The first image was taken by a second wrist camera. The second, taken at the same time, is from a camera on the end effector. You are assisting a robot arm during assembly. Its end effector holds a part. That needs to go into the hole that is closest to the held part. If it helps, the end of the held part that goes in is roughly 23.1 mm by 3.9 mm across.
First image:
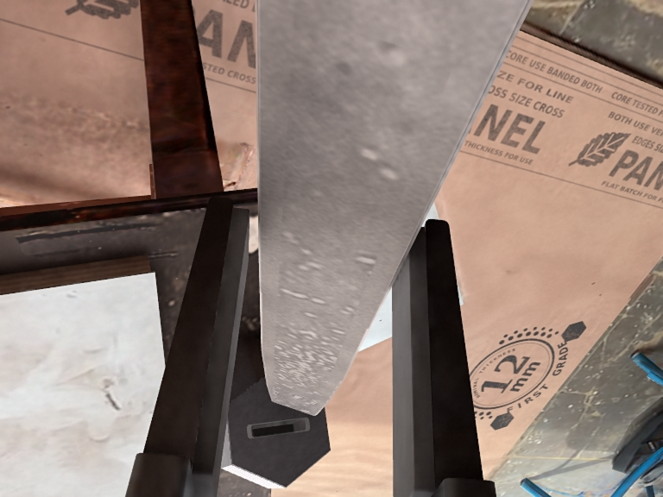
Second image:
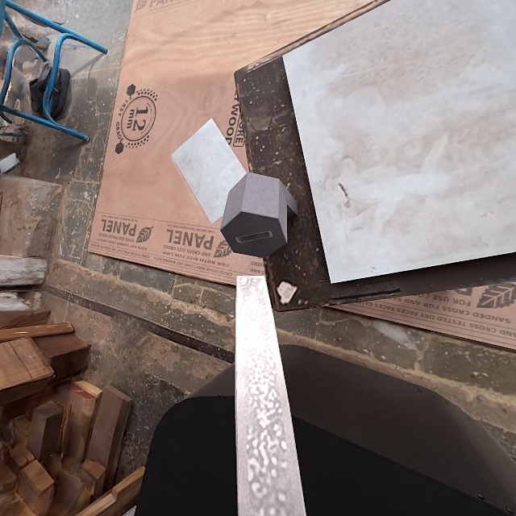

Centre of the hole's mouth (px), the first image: (278, 427)
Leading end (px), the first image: (294, 405)
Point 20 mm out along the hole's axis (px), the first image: (286, 423)
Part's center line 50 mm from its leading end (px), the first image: (299, 379)
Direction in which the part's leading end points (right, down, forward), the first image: [-0.08, 0.38, 0.92]
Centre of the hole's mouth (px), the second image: (253, 237)
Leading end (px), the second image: (250, 276)
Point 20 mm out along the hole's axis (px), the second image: (251, 257)
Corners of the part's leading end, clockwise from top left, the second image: (236, 275), (265, 275), (264, 278), (236, 278)
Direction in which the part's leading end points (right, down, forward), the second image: [-0.10, -0.79, 0.61]
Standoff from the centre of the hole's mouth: 32 mm
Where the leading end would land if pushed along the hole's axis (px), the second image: (254, 243)
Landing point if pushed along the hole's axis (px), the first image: (280, 413)
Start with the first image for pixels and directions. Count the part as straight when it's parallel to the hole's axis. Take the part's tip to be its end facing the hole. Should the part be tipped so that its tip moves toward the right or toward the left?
Its tip should move toward the left.
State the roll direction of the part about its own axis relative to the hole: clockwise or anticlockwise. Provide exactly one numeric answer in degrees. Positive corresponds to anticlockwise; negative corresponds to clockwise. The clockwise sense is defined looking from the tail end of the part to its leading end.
-27
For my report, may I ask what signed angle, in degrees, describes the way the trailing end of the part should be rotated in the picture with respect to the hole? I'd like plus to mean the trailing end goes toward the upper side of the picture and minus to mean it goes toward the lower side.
-4°
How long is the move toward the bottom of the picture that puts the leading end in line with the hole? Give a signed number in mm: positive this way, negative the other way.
6
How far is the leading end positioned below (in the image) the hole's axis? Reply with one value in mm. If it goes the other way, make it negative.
-6
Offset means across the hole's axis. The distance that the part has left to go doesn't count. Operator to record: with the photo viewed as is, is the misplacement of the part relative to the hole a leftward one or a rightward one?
Rightward
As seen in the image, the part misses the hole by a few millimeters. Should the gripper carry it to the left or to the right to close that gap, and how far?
To the left, 1 mm
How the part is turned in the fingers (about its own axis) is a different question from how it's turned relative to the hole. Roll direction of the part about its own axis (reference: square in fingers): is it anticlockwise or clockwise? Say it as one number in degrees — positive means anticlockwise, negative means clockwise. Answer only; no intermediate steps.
-14
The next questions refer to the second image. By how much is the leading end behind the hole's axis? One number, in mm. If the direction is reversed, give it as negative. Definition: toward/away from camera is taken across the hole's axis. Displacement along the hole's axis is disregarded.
6
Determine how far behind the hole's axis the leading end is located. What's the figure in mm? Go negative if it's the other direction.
6
